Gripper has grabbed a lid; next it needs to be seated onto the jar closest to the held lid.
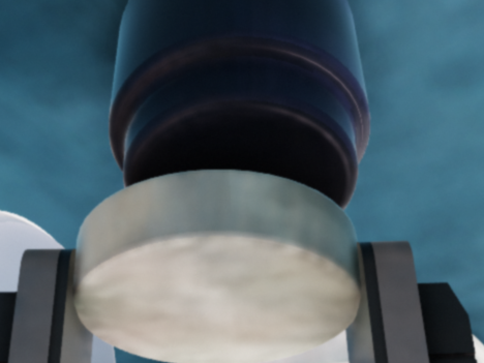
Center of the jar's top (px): (240, 189)
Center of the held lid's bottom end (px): (216, 247)
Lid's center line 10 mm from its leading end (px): (216, 309)
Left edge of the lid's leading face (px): (78, 250)
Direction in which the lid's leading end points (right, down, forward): [0.00, -0.87, 0.50]
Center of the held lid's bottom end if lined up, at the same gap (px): (241, 232)

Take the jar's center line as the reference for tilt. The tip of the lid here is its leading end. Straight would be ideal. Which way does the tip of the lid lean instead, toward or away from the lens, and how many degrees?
Toward the lens, 8°

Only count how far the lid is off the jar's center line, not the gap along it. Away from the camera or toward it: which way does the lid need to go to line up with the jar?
toward

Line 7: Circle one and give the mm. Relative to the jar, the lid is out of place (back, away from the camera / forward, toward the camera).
Back, away from the camera, 3.3 mm
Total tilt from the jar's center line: 8 degrees
